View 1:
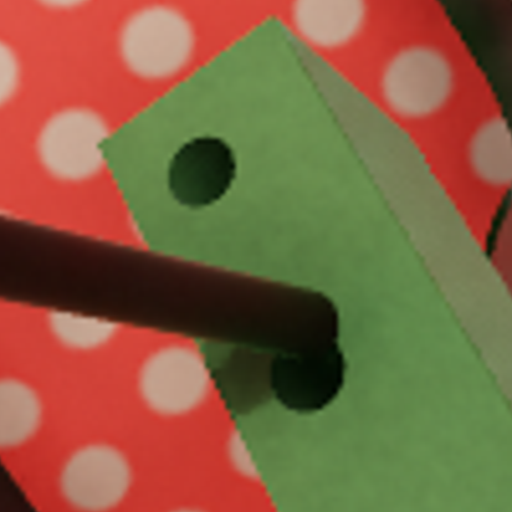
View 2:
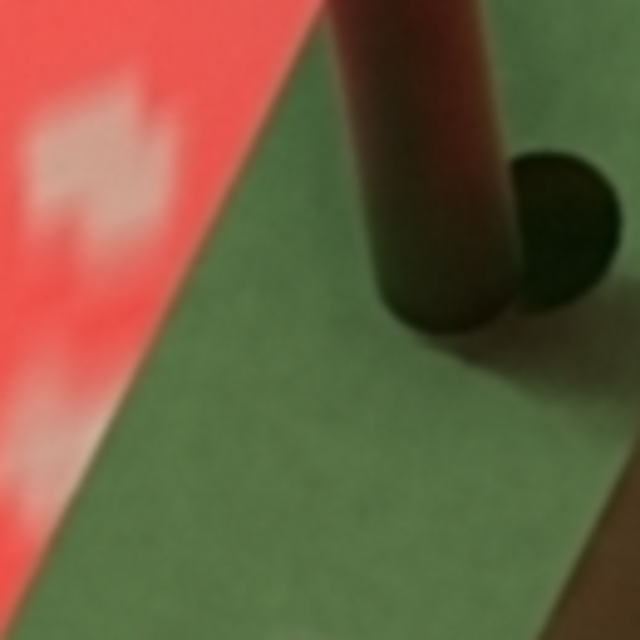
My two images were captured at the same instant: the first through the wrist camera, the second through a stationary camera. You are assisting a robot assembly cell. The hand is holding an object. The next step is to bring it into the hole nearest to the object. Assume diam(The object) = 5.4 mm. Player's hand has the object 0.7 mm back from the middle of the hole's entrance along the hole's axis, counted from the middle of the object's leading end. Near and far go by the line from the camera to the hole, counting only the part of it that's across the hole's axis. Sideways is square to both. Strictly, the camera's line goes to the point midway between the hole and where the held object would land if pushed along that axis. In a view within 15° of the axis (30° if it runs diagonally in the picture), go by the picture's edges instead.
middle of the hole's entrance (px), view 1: (307, 371)
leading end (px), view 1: (310, 325)
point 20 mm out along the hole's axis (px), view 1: (176, 286)
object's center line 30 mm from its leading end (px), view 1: (70, 272)
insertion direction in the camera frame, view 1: [0.60, 0.45, 0.66]
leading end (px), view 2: (448, 271)
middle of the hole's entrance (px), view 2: (537, 232)
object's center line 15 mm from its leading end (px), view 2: (418, 93)
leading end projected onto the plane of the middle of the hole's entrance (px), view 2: (453, 278)
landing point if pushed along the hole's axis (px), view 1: (314, 327)

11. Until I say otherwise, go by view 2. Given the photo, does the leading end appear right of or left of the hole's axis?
left

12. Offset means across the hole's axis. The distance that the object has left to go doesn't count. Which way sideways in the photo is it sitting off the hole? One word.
left

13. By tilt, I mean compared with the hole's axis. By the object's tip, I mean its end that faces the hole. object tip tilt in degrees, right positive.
-12

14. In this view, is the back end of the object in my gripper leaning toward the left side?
No

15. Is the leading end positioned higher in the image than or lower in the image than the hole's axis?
lower

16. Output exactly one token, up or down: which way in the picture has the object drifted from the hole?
down

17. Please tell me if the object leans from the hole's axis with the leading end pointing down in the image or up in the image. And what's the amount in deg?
down, 1°
